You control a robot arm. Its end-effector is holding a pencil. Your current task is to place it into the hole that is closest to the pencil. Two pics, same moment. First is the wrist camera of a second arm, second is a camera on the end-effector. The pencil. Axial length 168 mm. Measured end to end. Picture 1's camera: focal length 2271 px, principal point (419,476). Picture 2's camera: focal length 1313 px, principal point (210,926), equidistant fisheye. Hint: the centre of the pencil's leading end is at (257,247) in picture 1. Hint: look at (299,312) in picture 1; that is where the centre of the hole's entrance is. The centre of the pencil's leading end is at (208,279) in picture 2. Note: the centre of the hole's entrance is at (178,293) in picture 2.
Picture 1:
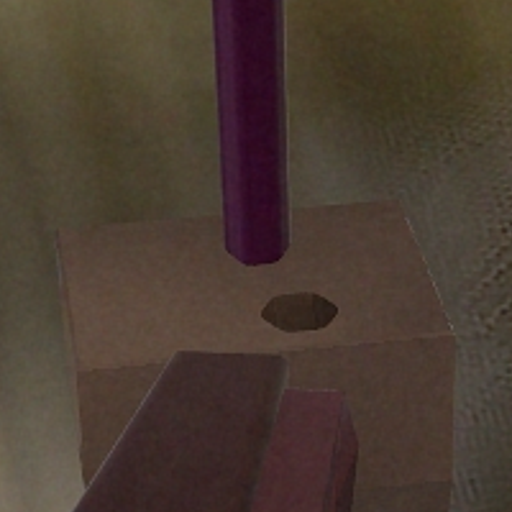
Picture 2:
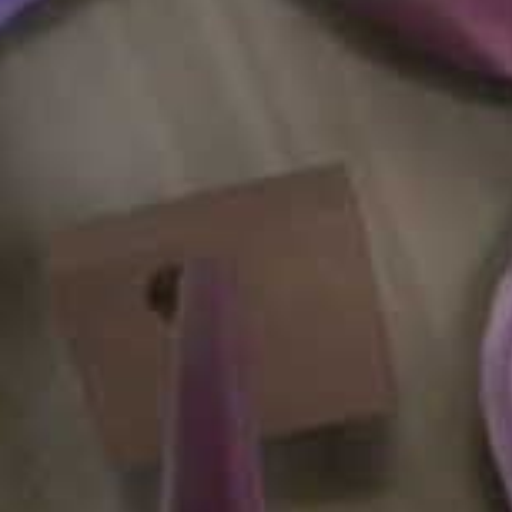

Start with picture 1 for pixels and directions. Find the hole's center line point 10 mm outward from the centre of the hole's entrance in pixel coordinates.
(298,245)
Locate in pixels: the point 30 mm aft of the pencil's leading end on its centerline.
(249,43)
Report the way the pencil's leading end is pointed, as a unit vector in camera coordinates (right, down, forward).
[-0.02, 0.72, 0.69]
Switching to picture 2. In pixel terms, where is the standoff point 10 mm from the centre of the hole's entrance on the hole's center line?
(178,317)
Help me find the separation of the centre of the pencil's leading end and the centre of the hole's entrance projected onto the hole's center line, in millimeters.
13.7 mm
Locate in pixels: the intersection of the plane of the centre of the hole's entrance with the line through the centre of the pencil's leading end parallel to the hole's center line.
(206,247)
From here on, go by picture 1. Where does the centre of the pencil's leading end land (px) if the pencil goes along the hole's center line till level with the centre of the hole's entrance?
(260,341)
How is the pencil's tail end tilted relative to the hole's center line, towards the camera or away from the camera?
Towards
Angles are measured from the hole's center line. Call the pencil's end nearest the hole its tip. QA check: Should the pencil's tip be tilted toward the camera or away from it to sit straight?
The tip should be tilted 9° toward the camera.
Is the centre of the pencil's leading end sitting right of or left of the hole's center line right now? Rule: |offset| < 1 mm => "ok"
Left
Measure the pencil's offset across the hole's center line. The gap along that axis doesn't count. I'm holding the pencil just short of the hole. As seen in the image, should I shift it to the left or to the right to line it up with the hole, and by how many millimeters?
To the right, 5.1 mm
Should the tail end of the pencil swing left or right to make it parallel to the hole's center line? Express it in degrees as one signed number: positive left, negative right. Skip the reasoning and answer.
0
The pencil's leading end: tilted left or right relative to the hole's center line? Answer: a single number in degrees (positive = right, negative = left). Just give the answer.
0
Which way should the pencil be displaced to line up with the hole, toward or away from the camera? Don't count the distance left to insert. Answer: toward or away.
away
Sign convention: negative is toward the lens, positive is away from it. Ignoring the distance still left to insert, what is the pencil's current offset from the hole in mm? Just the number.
-7.1
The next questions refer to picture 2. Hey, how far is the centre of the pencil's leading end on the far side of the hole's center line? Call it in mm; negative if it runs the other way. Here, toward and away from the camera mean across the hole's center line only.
-7.6
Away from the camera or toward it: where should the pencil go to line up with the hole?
Away from it
